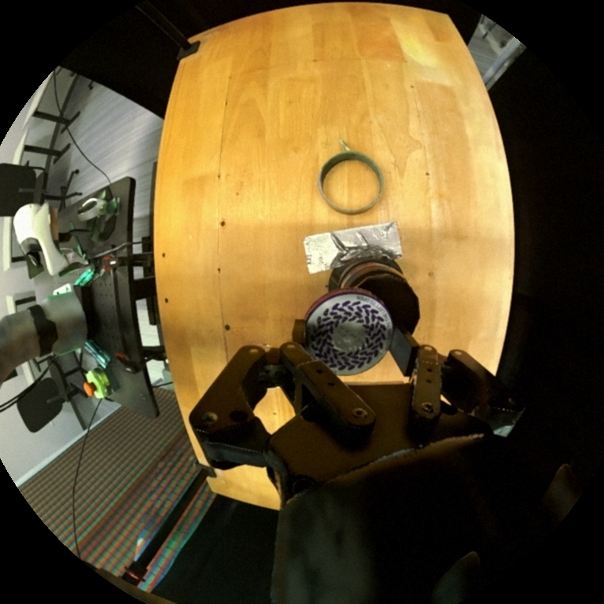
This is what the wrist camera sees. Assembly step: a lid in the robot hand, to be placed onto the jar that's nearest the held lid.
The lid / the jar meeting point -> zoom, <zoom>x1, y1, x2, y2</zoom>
<zoom>220, 220, 470, 470</zoom>
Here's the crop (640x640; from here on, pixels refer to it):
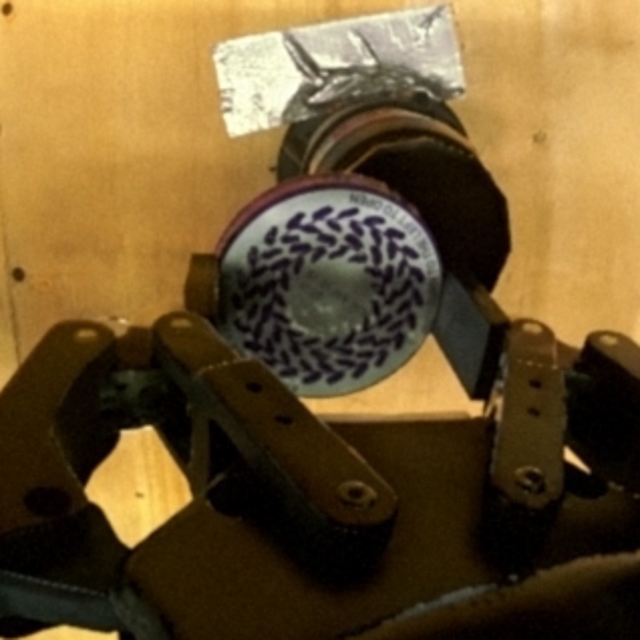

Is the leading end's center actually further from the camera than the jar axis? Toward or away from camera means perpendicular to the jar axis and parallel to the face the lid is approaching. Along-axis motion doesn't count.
yes

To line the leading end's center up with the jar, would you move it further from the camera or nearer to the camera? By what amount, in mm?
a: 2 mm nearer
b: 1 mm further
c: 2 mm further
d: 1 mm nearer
a

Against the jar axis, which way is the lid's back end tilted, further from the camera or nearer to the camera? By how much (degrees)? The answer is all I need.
9° further

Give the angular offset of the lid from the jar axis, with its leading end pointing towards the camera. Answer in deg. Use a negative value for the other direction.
9

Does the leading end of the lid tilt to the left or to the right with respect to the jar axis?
left

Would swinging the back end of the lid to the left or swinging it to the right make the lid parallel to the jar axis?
left
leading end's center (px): (325, 287)
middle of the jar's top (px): (417, 240)
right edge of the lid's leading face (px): (435, 250)
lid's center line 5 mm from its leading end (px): (328, 294)
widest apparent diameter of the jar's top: 197 px
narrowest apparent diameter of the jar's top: 187 px
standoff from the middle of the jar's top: 14 mm
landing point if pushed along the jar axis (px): (325, 272)
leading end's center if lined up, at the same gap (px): (424, 252)
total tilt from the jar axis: 12°
